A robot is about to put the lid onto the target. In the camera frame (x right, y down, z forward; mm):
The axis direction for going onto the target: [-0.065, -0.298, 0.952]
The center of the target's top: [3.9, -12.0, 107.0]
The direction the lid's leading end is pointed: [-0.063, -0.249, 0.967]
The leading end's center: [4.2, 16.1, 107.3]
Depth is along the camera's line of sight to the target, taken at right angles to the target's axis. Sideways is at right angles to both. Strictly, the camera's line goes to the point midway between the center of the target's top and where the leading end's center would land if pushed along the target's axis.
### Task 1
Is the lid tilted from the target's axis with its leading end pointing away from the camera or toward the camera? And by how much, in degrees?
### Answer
3° away
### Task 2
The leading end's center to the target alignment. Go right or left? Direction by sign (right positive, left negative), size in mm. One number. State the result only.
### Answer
+8.3
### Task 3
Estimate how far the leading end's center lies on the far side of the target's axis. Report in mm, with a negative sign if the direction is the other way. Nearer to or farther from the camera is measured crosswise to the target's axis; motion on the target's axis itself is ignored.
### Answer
+25.6
